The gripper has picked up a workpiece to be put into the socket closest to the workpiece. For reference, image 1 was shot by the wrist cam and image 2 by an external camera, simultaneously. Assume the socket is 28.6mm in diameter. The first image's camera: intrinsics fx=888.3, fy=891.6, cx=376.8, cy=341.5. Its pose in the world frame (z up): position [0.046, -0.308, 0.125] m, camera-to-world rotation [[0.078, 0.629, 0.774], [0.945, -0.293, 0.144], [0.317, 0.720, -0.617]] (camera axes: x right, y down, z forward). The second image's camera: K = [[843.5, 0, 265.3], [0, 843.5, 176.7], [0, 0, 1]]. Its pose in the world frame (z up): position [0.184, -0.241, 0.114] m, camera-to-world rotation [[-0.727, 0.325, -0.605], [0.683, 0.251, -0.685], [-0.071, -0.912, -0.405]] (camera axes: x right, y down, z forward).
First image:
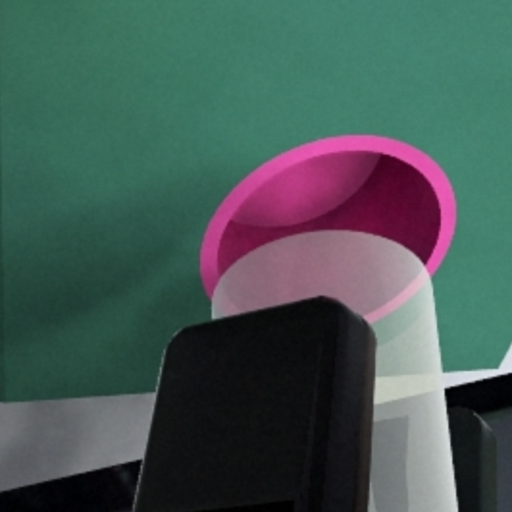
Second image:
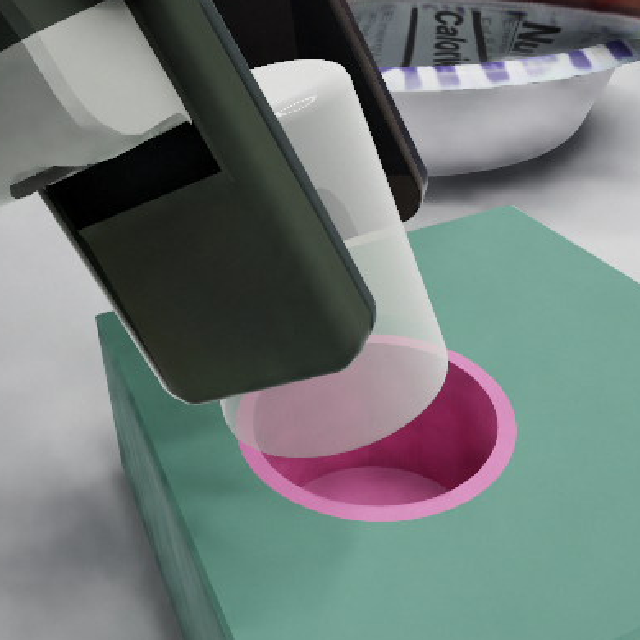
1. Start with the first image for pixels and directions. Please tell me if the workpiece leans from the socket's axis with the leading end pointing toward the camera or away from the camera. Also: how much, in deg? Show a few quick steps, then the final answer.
If it were straight, the workpiece would be seen about 48° from end-on
It's seen about 54° from end-on
Its rear end leans 54 - 48 = 6° away from the camera, so its leading end points toward the camera
So: toward, 6°
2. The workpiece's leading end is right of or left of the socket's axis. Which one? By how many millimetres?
left, 3.6 mm
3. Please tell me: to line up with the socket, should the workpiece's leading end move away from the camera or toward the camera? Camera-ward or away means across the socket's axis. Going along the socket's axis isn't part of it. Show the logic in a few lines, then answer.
The first image: leading end at (323, 301), socket at (332, 248)
The second image: leading end at (333, 378), socket at (372, 414)
Let g be the gap along the axis, d the offset away from the first image's camera, and s the offset to the right in the first image
s ≈ -3.6 mm
In the first image it looks 5.5 mm out along the axis: 0.71 g + 0.7 d + 0.02 s = 5.5
In the second image it looks 3.9 mm out along the axis: 0.77 g - 0.54 d - 0.34 s = 3.9
Solving: g = 5.3 mm, d = 2.6 mm
So: toward
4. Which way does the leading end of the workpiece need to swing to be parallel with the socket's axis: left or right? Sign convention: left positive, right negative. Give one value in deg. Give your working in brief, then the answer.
Leading end at (323, 301)
10 mm back along its center line: (331, 371)
If it were straight, that would be at (347, 362)
The difference has a component of 18.3 px left
At about 8.68 px/mm, that's 18.3 / 8.68 = 2.1 mm
Its rear end leans asin(2.1 / 10) = 12° that way, so its leading end points right
So: +12
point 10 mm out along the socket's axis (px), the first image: (357, 304)
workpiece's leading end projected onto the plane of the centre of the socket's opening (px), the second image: (335, 414)
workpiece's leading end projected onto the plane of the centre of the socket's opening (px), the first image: (311, 272)
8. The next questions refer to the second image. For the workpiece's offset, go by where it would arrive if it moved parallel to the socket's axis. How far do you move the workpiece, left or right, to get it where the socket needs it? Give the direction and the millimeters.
4.4 mm right
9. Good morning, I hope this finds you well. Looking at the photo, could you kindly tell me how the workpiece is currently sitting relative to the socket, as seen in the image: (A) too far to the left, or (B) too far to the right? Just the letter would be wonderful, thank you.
A
